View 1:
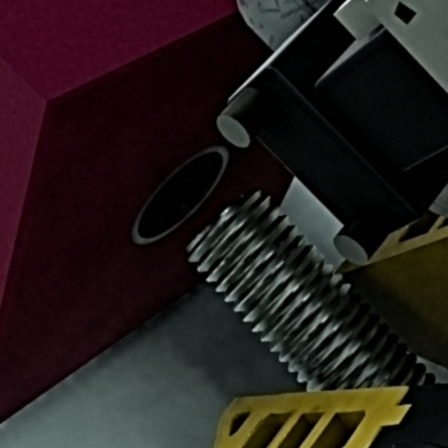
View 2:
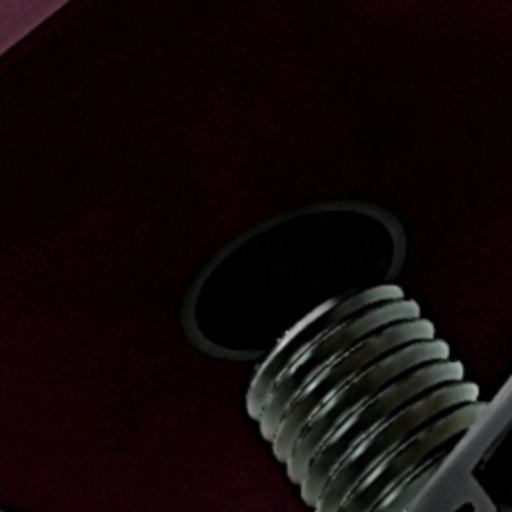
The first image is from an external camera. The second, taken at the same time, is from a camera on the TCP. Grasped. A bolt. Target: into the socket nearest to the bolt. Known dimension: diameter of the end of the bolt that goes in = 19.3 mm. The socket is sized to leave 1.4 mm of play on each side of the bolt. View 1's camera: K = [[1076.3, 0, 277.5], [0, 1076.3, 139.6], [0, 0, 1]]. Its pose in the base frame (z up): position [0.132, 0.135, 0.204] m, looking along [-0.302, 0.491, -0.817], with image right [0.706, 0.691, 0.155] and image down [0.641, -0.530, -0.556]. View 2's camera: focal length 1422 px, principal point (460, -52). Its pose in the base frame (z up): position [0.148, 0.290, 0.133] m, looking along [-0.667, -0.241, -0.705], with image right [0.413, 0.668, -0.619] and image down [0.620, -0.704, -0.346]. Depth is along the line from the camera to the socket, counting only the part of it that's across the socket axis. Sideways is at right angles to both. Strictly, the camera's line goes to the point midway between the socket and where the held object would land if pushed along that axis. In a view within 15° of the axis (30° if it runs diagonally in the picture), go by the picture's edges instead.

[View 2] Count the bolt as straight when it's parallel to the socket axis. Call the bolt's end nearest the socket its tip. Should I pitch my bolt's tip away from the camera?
Yes.
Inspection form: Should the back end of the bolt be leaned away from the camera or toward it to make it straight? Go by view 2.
The back end should be leaned 11° toward the camera.
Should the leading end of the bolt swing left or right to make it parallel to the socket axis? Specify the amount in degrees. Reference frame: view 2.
Right, 10°
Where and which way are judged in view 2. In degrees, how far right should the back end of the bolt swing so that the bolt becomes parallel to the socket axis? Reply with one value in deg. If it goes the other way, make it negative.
-10
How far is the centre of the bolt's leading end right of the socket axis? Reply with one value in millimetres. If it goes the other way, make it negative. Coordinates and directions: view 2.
0
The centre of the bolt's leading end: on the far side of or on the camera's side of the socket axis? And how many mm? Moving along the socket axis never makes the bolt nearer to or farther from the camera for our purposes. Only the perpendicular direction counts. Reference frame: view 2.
Camera's side, 3 mm
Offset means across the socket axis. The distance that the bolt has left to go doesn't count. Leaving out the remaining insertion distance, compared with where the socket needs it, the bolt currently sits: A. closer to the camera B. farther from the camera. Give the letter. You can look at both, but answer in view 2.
A
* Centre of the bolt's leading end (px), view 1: (220, 216)
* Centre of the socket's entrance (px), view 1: (181, 195)
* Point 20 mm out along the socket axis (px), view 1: (254, 266)
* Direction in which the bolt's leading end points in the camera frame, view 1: [-0.68, -0.73, 0.06]
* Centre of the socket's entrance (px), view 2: (297, 283)
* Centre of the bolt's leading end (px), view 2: (320, 340)
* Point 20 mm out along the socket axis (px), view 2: (367, 445)
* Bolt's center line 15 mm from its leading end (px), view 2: (405, 464)
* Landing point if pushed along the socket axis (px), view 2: (290, 270)
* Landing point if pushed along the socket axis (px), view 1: (187, 185)
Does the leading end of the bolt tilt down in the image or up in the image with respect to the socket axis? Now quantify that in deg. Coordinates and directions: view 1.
Up, 4°
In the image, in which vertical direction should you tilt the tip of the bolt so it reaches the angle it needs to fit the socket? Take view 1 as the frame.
Down
